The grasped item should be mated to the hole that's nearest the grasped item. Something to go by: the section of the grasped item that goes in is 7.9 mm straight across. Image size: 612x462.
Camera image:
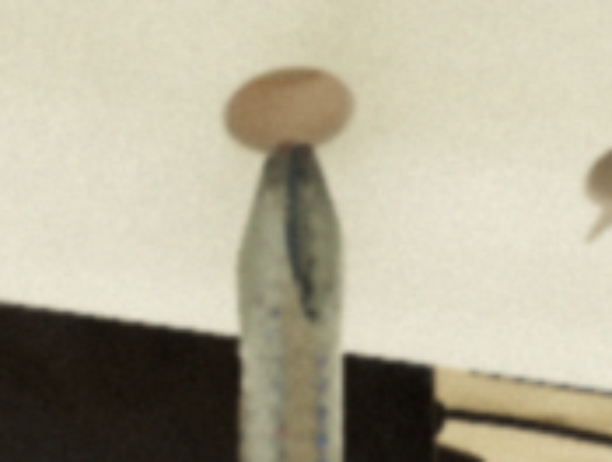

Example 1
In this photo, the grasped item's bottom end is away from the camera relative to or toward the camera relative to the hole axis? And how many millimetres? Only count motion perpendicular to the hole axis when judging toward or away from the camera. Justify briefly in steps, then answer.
Leading end at [291, 151], hole at [288, 113]
Gap along the axis ≈ 1.1 mm
Pushed straight in, it lands at [291, 142]
Its miss has a component of 29.9 px away from the camera
Scale that way ≈ 6.37 px/mm
Offset = 29.9 / 6.37 = 4.7 mm
So: Away, 4.7 mm
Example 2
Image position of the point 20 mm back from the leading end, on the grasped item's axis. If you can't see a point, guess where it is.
[291, 323]
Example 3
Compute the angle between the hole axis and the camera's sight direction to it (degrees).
53°
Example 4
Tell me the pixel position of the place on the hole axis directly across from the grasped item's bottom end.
[288, 122]
